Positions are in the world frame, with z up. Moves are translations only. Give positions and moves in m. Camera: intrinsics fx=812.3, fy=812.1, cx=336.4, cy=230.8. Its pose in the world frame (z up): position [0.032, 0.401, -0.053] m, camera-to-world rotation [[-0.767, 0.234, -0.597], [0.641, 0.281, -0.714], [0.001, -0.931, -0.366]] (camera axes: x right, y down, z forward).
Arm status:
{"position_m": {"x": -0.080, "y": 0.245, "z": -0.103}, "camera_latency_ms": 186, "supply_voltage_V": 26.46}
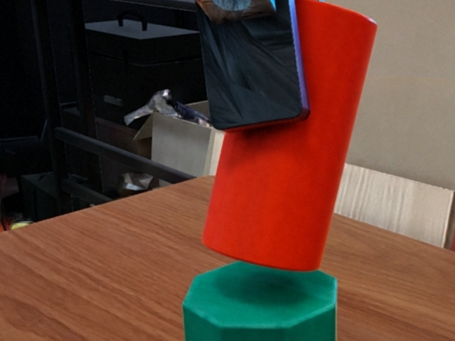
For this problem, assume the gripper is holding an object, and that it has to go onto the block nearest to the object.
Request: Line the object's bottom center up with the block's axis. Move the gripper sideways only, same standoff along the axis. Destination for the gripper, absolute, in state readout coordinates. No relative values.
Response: {"x": -0.080, "y": 0.245, "z": -0.103}

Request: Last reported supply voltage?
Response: 26.46 V

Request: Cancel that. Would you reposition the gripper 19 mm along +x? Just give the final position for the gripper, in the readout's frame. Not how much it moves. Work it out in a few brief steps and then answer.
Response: Now at {"x": -0.080, "y": 0.245, "z": -0.103}
Move by {"x": 0.019, "y": 0.000, "z": 0.000}
x: -0.080 + 0.019 = -0.061
y: 0.245 + 0.000 = 0.245
z: -0.103 + 0.000 = -0.103
Answer: {"x": -0.061, "y": 0.245, "z": -0.103}
